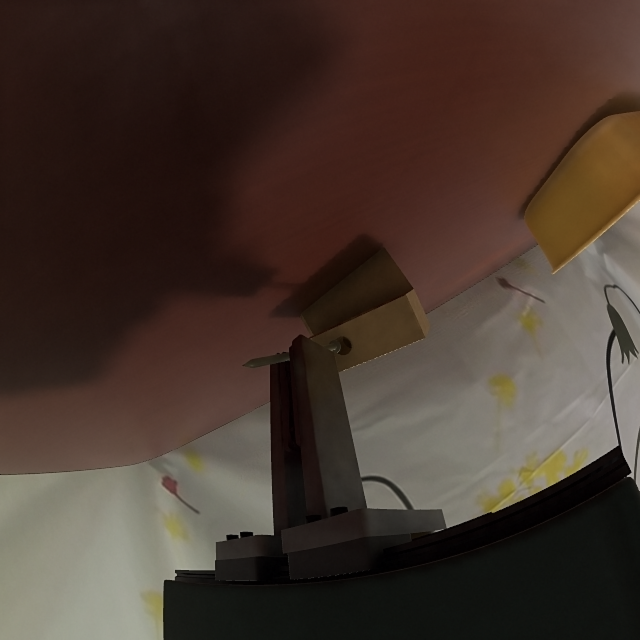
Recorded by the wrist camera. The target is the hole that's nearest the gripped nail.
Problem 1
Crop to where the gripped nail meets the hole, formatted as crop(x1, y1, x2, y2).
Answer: crop(290, 280, 390, 380)
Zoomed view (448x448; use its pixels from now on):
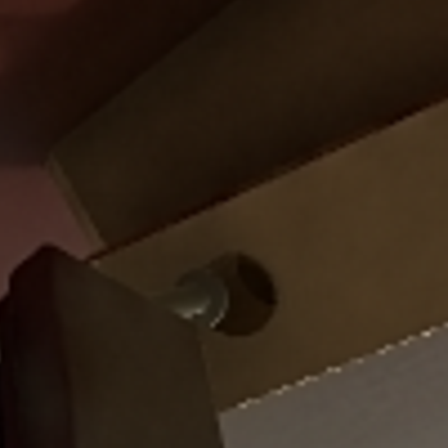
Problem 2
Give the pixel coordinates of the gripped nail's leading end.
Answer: [202, 297]
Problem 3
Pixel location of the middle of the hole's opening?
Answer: [234, 295]
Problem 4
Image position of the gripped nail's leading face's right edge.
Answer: [228, 300]
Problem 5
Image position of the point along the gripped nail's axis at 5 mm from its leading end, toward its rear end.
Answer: [178, 302]
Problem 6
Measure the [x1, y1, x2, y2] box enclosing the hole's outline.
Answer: [194, 252, 276, 337]
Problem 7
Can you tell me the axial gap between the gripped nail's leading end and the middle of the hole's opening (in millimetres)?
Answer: 2.0
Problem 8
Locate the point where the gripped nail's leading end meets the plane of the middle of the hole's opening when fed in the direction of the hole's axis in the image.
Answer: [209, 292]
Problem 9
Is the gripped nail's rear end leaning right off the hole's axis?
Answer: No
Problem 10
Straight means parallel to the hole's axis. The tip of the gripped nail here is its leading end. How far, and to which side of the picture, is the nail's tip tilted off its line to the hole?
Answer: 8° to the right
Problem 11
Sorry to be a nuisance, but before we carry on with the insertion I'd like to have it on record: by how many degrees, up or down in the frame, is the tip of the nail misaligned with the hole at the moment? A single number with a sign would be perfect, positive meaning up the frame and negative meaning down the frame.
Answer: -7°
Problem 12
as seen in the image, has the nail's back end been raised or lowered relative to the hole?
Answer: it's been raised.
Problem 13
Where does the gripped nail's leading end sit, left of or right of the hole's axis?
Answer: Left
